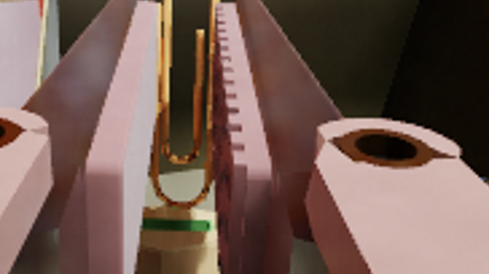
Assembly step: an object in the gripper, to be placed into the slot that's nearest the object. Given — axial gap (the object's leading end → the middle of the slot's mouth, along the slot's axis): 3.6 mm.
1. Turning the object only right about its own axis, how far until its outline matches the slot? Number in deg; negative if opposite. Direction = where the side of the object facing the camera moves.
4

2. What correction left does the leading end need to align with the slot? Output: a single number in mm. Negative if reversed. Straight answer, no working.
2

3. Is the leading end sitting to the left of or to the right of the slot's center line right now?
right

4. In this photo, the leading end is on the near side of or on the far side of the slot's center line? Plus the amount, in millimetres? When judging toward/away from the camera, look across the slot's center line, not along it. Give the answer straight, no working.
2 mm to the near side

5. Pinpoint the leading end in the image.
[180, 208]

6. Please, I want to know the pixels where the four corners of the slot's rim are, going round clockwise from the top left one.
[123, 217], [210, 220], [210, 231], [119, 228]

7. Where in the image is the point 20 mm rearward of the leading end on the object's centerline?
[183, 93]

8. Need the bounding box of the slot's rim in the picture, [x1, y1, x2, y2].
[119, 217, 210, 231]

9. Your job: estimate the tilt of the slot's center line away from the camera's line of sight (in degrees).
72

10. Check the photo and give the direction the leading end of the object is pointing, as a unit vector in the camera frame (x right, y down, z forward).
[-0.02, 0.98, 0.19]

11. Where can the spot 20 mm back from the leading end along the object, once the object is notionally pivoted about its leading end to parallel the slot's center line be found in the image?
[182, 92]

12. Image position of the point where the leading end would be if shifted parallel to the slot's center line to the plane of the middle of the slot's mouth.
[180, 228]
